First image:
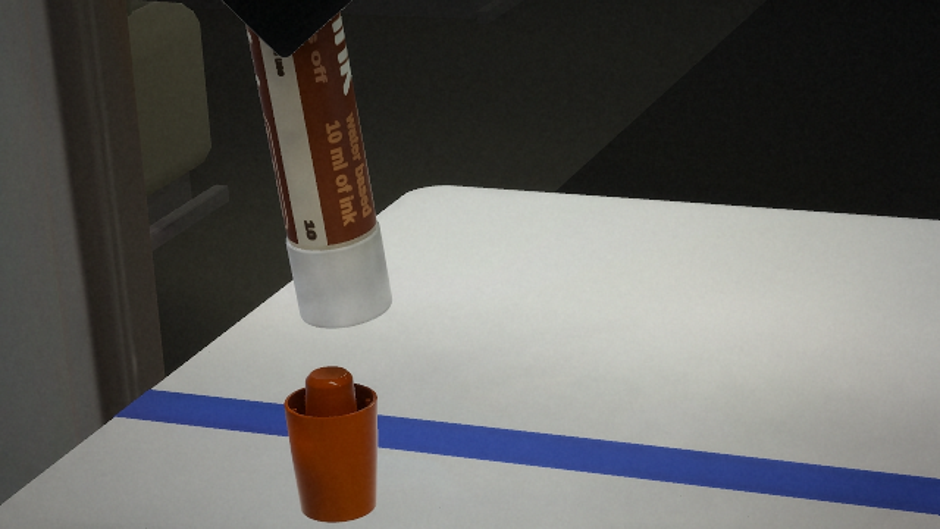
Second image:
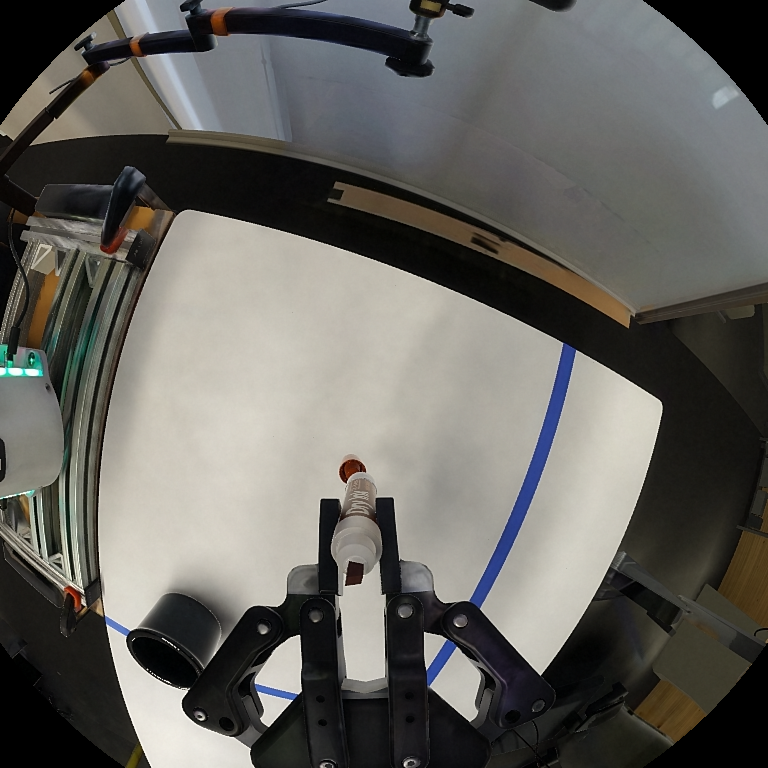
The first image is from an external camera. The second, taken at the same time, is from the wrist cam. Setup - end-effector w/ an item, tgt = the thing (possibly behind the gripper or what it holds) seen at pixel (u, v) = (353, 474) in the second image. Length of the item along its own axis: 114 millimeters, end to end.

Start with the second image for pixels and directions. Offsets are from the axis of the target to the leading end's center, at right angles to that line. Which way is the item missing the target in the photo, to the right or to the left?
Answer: It's missing it to the right.
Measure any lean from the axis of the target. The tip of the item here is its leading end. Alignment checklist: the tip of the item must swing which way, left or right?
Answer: left
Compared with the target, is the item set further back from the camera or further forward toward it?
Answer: Further back
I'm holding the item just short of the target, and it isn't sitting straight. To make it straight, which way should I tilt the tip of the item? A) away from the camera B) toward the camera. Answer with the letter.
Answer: B
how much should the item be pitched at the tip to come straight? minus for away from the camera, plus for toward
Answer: +6°
